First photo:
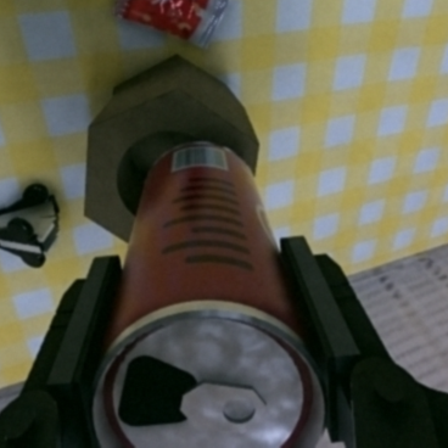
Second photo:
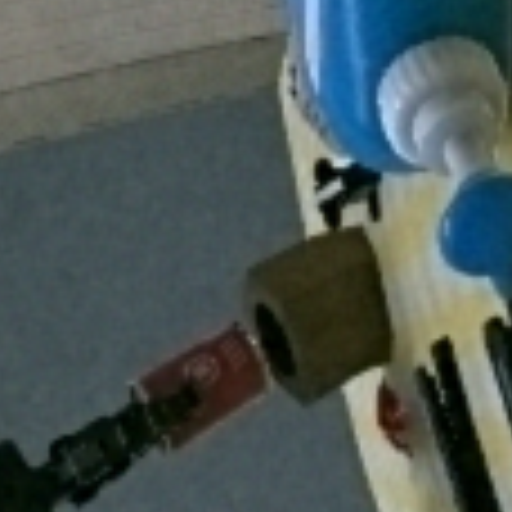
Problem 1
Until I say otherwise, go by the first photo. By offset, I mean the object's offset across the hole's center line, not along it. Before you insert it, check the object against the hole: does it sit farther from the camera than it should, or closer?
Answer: Closer
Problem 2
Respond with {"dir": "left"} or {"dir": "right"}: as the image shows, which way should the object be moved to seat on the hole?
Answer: {"dir": "left"}
